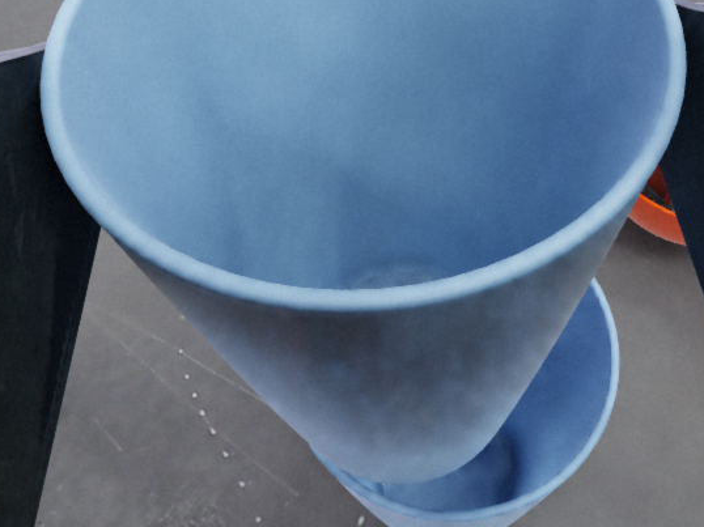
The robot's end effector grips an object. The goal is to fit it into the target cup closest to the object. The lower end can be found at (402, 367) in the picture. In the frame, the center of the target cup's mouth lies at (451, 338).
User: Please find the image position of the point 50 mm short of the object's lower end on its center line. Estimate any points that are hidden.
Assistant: (393, 272)
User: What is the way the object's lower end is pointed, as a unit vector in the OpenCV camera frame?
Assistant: [-0.01, 0.60, 0.80]
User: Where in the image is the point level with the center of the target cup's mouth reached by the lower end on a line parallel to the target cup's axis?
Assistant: (402, 370)
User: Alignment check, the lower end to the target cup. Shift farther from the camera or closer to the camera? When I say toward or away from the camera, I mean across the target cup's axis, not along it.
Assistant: Farther
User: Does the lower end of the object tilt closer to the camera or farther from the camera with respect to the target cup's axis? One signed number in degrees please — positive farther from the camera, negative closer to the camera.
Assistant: 0.0
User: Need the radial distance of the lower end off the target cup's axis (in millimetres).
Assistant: 14.8 mm
